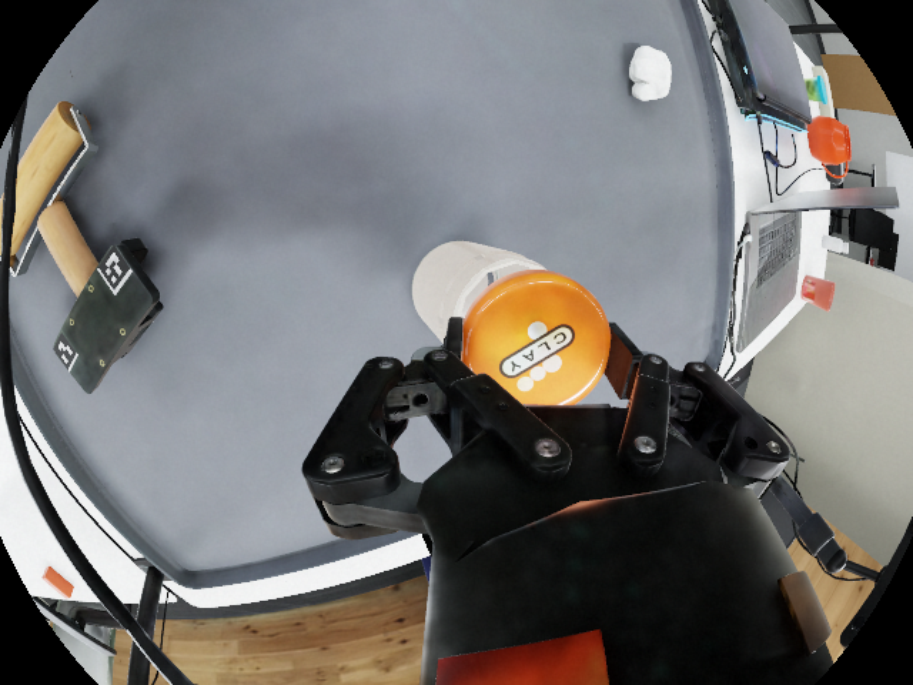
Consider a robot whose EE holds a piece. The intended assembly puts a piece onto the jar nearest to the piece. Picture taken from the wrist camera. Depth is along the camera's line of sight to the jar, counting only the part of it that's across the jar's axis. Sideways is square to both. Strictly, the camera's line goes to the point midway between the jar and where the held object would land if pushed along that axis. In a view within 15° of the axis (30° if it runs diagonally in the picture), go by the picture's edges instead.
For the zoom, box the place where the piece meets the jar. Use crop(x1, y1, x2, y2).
crop(370, 190, 660, 480)
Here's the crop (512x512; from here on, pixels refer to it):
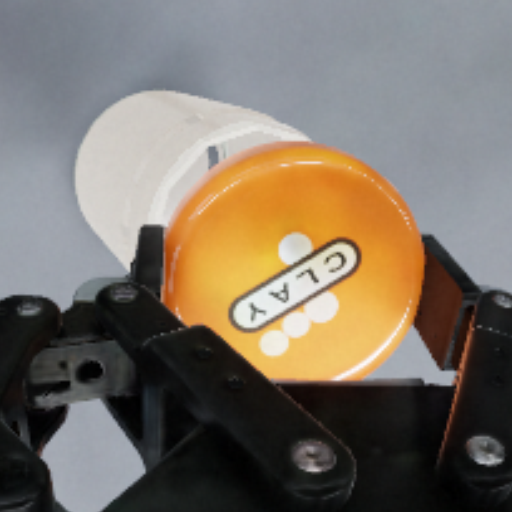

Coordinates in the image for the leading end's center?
(289, 270)

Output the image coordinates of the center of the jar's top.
(251, 232)

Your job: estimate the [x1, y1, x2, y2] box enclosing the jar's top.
[151, 126, 338, 331]

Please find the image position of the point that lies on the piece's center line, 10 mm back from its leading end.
(295, 283)

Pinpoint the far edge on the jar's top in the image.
(318, 277)

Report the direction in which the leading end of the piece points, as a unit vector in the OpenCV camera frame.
[0.04, -0.36, 0.93]

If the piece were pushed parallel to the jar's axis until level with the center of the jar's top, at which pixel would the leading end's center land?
(256, 247)

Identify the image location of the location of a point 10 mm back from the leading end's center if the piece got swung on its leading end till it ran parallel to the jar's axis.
(309, 283)

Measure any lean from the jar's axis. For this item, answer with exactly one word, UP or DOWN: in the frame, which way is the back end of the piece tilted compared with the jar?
DOWN

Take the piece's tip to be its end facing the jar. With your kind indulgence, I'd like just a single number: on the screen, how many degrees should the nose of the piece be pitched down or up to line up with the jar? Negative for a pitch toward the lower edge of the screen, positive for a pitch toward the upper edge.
-11°

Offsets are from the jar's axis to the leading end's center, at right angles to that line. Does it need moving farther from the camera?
No.

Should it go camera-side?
Yes.

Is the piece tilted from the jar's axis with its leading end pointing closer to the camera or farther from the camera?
Farther
